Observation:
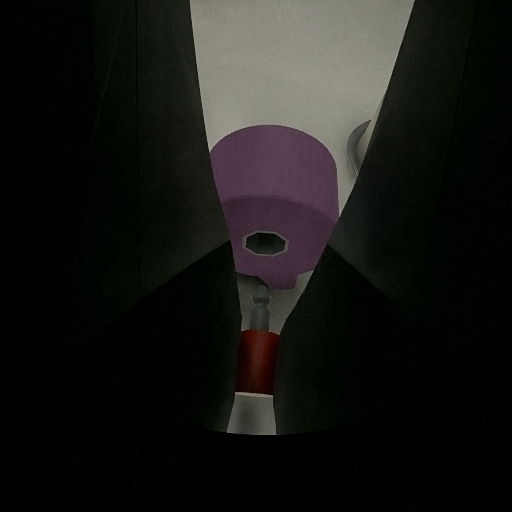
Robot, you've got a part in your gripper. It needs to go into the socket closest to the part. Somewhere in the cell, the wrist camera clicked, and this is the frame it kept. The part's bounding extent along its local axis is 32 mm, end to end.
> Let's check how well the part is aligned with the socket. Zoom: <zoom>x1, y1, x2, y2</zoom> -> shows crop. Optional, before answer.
<zoom>80, 170, 360, 450</zoom>
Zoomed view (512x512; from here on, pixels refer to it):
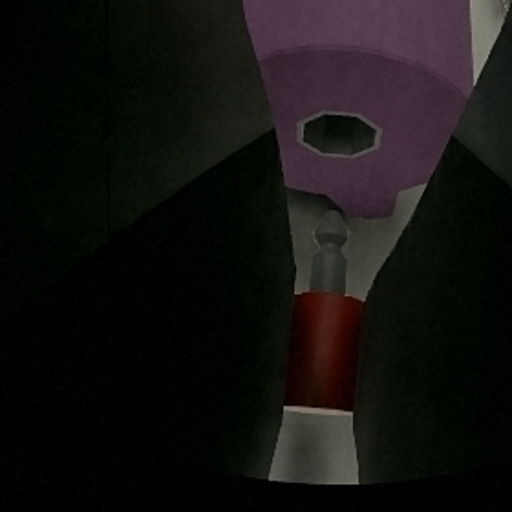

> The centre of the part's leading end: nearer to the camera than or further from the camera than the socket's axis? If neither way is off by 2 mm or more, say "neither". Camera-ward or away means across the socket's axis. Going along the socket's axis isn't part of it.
Further

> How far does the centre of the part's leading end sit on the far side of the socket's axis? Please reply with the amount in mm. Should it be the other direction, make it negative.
+4

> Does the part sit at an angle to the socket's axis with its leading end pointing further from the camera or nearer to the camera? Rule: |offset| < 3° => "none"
Nearer

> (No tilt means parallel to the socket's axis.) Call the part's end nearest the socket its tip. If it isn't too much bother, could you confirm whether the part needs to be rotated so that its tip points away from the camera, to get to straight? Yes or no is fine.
Yes

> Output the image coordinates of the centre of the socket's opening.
[338, 135]

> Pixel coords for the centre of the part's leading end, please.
[333, 211]

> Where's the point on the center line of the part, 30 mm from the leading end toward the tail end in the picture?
[318, 400]

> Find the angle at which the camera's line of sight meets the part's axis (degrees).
70°

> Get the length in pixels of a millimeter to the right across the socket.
5.8

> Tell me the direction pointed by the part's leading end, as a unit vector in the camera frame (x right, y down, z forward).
[0.08, -0.90, 0.43]

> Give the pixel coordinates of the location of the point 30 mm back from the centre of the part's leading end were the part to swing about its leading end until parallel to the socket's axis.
[318, 398]

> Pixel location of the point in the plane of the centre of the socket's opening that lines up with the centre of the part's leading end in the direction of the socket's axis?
[337, 148]
